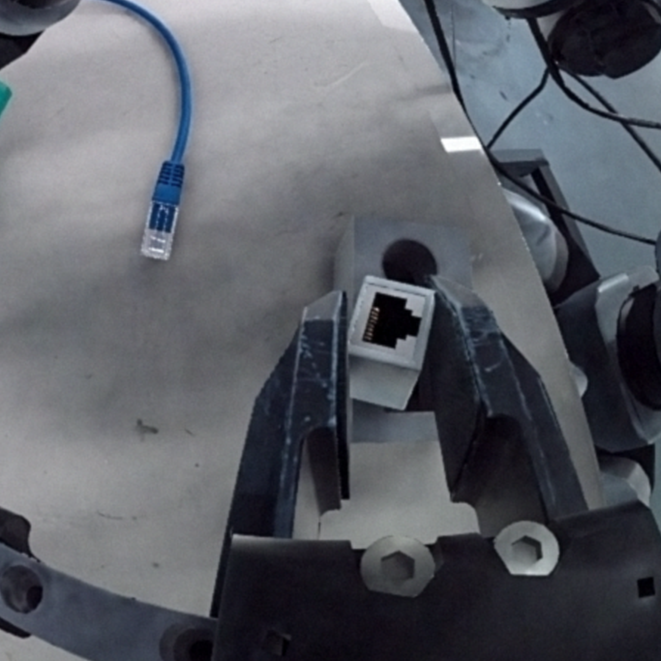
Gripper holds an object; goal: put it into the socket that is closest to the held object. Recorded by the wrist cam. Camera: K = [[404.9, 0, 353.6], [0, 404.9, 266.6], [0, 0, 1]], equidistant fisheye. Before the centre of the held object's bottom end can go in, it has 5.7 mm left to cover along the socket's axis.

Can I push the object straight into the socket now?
Not yet. Tilt the object's back end 15.9° toward the bottom of the picture and 9.1° away from the viewer, pivoting on its leading end. Roll it 16.4° anticlockwise, as seen from its back end. Shift the object 3.8 mm toward the bottom of the picture and 10.9 mm away from the viewer. Then push it straight in.
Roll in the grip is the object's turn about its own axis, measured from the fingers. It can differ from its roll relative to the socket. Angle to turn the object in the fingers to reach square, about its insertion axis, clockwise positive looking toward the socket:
-15.9°
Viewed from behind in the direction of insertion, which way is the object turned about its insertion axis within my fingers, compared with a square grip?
Clockwise
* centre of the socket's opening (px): (413, 376)
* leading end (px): (383, 372)
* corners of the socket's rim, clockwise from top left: (383, 340), (441, 342), (443, 411), (383, 412)
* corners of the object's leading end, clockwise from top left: (363, 336), (418, 349), (403, 411), (345, 396)
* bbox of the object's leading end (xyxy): [345, 336, 418, 411]
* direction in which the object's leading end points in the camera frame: [0.01, 0.55, 0.84]
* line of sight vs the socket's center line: 21.2°
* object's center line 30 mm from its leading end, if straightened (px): (421, 359)
